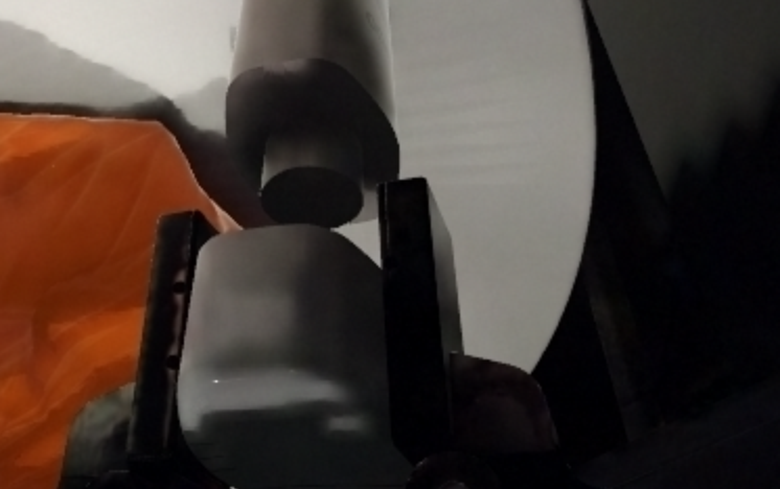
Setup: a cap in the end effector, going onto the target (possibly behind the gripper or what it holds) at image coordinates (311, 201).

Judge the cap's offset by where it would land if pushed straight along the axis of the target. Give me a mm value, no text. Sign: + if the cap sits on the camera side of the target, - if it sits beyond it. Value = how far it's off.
1.6
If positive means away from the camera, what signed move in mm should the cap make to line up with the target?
+1.6 mm
